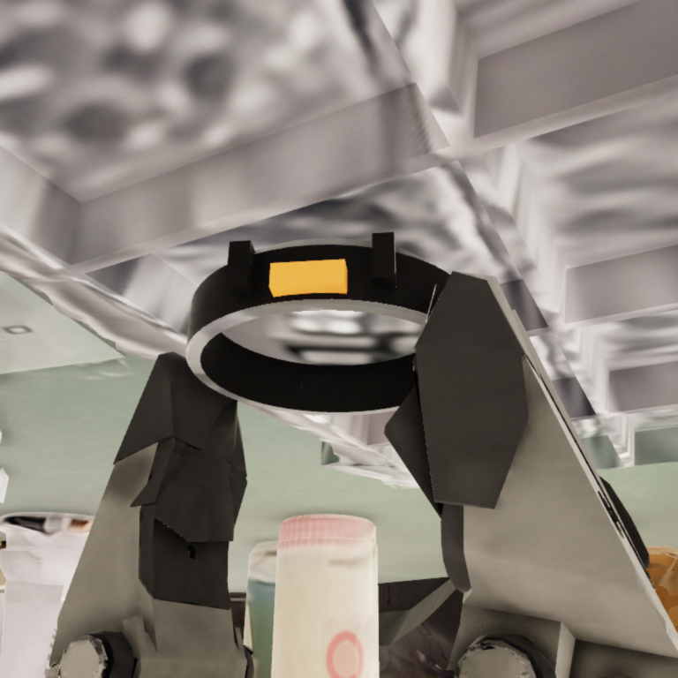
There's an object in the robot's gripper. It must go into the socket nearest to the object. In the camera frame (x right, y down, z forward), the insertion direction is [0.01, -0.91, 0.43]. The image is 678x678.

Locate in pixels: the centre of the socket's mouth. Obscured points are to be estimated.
(331, 301)
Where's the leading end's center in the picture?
(333, 304)
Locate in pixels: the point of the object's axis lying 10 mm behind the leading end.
(332, 358)
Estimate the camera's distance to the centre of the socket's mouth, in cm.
12.6 cm
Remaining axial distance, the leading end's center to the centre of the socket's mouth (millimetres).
4.2 mm
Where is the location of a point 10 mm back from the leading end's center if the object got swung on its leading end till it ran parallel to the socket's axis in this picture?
(332, 358)
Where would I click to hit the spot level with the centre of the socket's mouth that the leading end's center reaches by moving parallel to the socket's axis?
(333, 283)
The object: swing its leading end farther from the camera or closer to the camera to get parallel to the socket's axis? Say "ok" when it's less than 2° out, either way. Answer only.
ok
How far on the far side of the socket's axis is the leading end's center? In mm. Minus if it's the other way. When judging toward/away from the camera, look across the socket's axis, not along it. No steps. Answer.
-6.7
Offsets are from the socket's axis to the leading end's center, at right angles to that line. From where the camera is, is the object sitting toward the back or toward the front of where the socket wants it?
front
